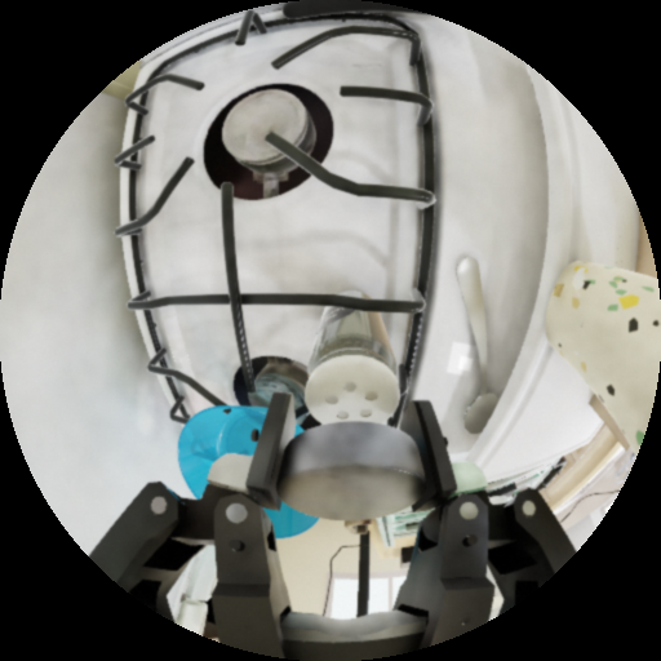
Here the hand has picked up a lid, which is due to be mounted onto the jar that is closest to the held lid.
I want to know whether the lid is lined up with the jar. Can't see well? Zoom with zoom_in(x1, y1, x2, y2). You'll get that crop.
zoom_in(240, 320, 460, 540)
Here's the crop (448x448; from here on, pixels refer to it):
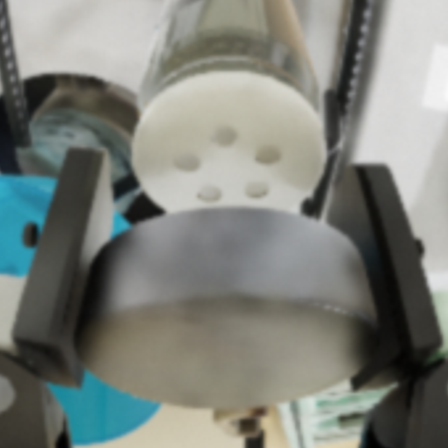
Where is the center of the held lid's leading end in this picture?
(226, 291)
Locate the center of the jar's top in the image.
(229, 168)
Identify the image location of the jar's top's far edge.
(228, 231)
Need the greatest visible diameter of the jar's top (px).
196
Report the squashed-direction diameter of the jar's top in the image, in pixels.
143
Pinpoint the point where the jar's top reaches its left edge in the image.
(130, 168)
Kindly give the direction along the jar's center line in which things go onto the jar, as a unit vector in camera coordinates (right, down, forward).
[0.07, -0.42, 0.90]
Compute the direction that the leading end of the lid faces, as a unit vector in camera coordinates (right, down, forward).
[0.05, -0.42, 0.90]
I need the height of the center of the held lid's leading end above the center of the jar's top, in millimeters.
27.2
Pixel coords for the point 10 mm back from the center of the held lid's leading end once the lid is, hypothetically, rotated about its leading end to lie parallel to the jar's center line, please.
(225, 345)
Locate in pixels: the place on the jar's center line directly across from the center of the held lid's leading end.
(228, 284)
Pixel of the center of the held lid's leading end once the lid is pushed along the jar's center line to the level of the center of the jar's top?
(227, 177)
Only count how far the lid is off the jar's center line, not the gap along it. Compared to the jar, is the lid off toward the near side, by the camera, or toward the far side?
Toward the far side, 2.3 mm.
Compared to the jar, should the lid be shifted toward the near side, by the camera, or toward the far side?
Toward the near side, 2.3 mm.
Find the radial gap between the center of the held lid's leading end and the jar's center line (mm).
2.3
